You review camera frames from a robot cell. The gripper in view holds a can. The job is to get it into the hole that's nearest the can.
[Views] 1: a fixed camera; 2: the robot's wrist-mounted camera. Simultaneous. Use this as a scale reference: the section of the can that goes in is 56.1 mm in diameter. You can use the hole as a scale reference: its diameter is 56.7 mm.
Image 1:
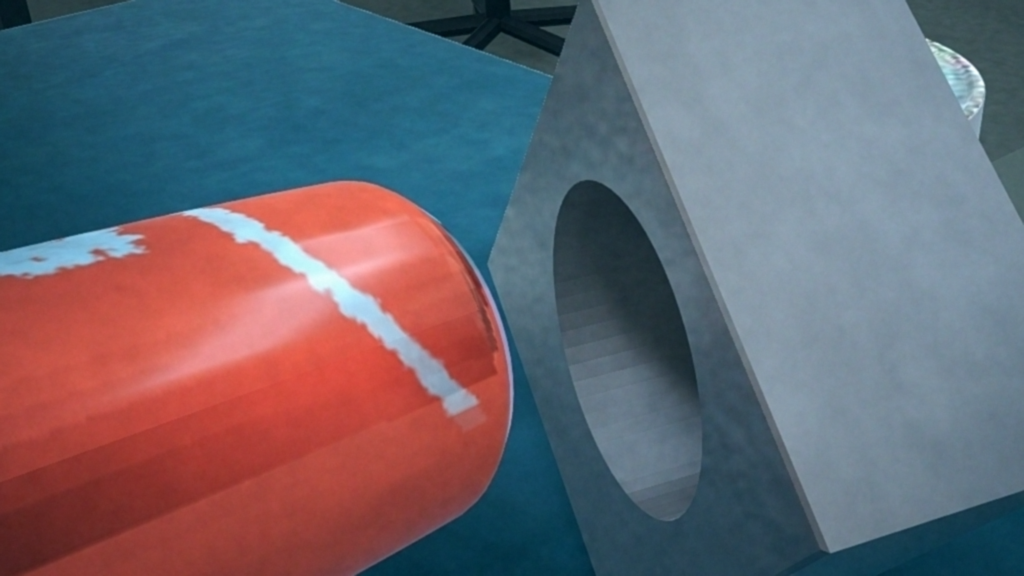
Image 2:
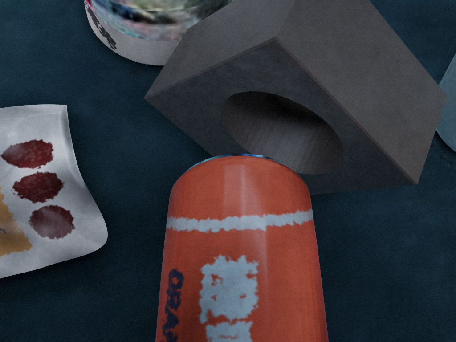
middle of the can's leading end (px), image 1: (404, 345)
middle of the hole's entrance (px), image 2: (280, 135)
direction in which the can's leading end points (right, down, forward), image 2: [0.00, -0.82, 0.57]
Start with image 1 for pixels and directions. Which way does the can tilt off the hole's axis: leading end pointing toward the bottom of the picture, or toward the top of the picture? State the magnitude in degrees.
6 deg up
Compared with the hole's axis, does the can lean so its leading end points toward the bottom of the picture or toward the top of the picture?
up
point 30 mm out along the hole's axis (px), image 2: (252, 192)
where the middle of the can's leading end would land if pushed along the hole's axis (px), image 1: (606, 296)
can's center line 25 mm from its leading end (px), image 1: (270, 395)
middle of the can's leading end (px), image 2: (239, 189)
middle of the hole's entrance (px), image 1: (619, 350)
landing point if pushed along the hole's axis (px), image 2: (273, 122)
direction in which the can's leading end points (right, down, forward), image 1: [0.71, -0.25, 0.66]
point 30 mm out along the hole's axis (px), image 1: (444, 396)
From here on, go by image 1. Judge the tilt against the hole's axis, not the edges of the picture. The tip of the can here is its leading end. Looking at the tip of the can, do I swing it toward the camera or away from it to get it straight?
Toward
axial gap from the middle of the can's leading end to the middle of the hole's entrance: 34.4 mm
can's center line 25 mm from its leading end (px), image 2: (240, 246)
